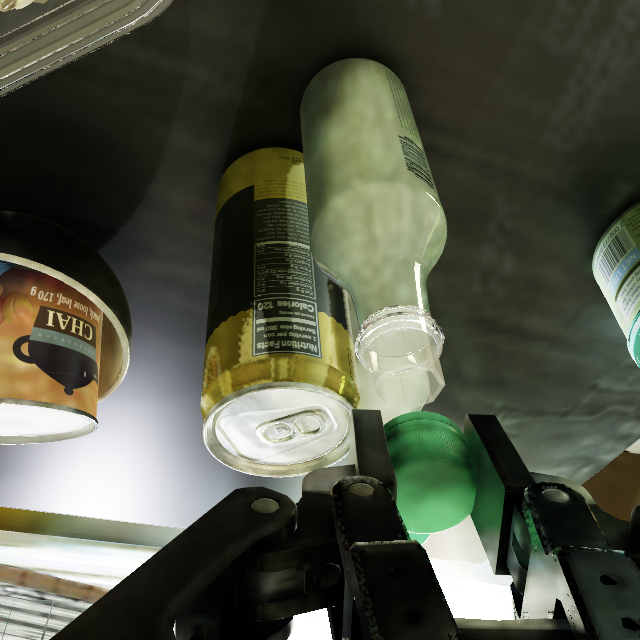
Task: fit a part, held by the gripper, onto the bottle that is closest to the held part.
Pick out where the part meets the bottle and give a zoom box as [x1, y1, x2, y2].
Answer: [290, 290, 560, 560]
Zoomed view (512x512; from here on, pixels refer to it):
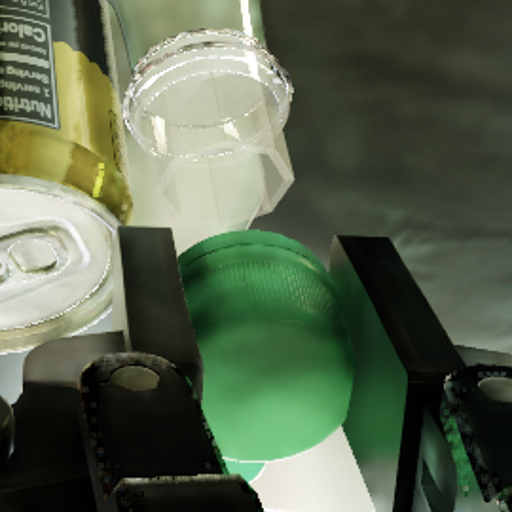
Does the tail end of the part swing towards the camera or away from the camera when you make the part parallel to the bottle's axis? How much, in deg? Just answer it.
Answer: Away, 20 degrees
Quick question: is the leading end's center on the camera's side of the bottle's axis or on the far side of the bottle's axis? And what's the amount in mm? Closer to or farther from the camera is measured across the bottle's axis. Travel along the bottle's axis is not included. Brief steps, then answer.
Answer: Leading end at (243,304), bottle at (223,186)
Gap along the axis ≈ 18.9 mm
Pushed straight on, it lands at (222,195)
Its miss has a component of 9.2 px away from the camera
Scale that way ≈ 4.06 px/mm
Offset = 9.2 / 4.06 = 2.3 mm
=> Far side, 2.3 mm
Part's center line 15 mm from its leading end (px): (258,375)
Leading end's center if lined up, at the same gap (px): (244,294)
